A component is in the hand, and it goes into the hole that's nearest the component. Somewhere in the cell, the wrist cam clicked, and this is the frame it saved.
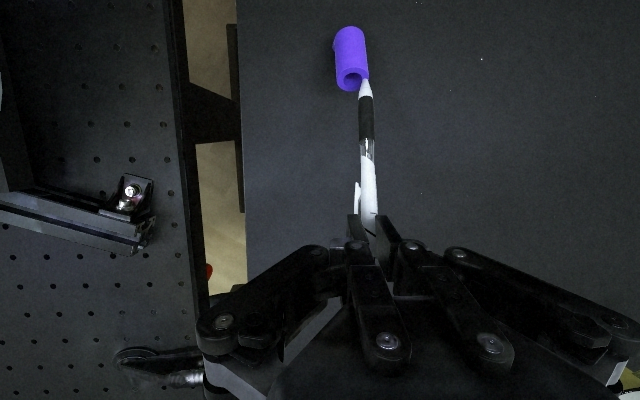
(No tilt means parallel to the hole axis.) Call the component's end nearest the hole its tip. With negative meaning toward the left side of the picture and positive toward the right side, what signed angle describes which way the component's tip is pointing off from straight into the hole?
+3°
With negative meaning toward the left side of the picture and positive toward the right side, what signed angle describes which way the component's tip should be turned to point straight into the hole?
-3°
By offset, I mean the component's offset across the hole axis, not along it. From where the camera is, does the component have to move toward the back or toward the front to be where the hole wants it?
front
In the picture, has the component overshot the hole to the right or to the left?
It has overshot to the right.
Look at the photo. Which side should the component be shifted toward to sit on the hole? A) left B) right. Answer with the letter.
A
